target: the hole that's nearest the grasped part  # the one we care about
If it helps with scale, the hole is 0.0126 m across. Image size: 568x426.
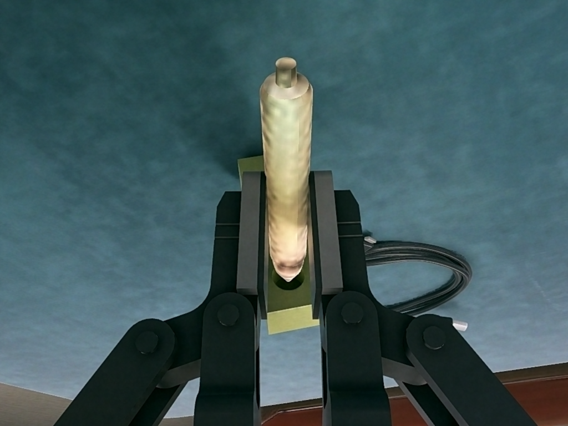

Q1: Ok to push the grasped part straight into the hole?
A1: Not yet. Swing the grasped part's rear end 5° closer to the camera, pivoting on its leading end. Move the grasped part 4 mm farther from the camera. Then slide it straight in.
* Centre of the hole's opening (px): (288, 275)
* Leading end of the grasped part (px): (288, 279)
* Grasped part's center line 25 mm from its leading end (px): (287, 242)
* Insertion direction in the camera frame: [0.00, 0.53, 0.85]
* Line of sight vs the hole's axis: 25°
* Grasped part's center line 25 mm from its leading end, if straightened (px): (288, 248)
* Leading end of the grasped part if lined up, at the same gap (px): (288, 270)
